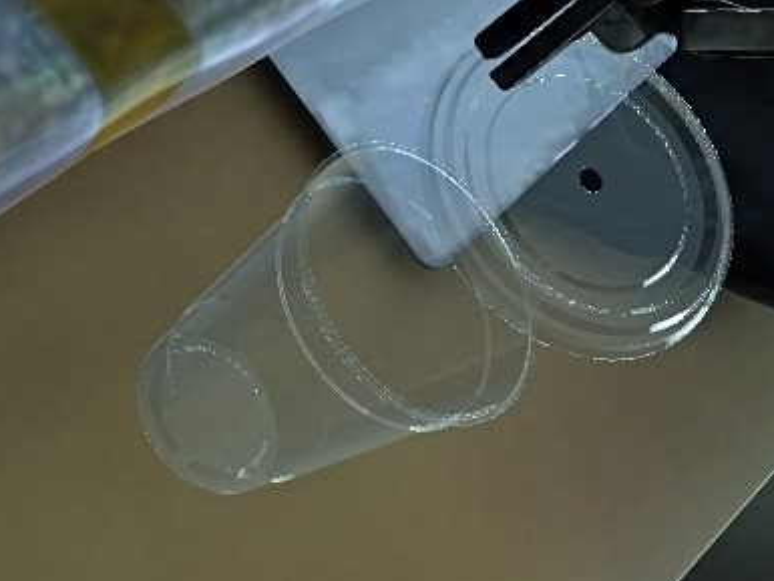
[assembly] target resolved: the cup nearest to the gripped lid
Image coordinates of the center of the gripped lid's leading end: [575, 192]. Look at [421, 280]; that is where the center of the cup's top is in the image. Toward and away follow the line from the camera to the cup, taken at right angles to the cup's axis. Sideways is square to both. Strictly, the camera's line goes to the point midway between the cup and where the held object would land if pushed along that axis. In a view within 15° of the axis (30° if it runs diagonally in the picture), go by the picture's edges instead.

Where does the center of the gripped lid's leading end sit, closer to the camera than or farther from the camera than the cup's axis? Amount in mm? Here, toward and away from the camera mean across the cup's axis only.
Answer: closer, 22 mm
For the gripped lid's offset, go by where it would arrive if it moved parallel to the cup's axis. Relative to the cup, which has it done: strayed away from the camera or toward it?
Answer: toward
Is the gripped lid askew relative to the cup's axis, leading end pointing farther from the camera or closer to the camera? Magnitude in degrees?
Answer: farther, 12 deg
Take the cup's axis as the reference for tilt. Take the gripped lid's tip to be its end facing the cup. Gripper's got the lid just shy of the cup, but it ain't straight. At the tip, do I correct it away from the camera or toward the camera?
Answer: Toward
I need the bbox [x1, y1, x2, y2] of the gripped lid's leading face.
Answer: [416, 31, 725, 360]
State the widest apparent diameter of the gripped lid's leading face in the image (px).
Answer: 360 px
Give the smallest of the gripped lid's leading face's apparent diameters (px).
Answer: 272 px
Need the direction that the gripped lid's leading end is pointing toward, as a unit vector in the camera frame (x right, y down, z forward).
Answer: [-0.47, 0.37, 0.80]
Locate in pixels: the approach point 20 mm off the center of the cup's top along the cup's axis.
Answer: [466, 252]
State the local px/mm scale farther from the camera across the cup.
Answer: 2.2
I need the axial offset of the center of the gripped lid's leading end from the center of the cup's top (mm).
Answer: 81 mm
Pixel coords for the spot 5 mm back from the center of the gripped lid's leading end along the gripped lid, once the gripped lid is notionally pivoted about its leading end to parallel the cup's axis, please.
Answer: [588, 184]
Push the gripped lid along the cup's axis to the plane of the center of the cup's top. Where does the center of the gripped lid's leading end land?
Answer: [383, 312]
